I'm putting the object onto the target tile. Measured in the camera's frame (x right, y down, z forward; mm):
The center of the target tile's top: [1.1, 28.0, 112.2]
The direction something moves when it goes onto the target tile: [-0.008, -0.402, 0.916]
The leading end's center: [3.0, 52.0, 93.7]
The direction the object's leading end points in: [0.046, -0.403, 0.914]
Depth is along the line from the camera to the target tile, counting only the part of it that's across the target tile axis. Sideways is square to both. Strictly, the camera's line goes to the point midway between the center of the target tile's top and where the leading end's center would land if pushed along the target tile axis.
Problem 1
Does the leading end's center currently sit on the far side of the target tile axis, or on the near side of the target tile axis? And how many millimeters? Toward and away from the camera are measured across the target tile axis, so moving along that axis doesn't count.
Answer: Far side, 15 mm
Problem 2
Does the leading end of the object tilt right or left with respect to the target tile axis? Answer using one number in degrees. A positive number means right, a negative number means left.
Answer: +3
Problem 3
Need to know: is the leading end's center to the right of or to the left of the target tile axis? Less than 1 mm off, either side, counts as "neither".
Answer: Right
